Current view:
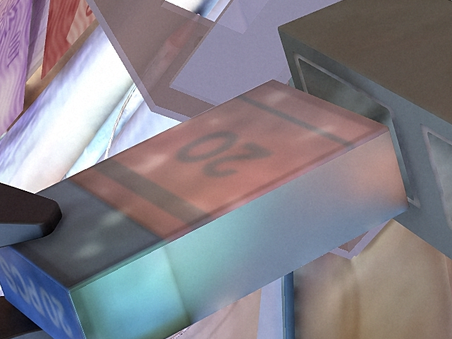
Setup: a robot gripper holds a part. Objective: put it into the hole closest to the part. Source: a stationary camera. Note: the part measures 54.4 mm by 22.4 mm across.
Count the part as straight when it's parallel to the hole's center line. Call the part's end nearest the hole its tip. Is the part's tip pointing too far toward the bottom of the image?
No
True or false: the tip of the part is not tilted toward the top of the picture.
False
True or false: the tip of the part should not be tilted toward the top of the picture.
True
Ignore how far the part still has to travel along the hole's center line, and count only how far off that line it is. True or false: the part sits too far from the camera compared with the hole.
False
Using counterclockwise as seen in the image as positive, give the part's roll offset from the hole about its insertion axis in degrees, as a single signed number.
-2
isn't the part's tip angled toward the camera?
no
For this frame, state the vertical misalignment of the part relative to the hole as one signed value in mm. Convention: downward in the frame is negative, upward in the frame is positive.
-1.9 mm
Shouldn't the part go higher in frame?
Yes
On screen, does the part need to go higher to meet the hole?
Yes
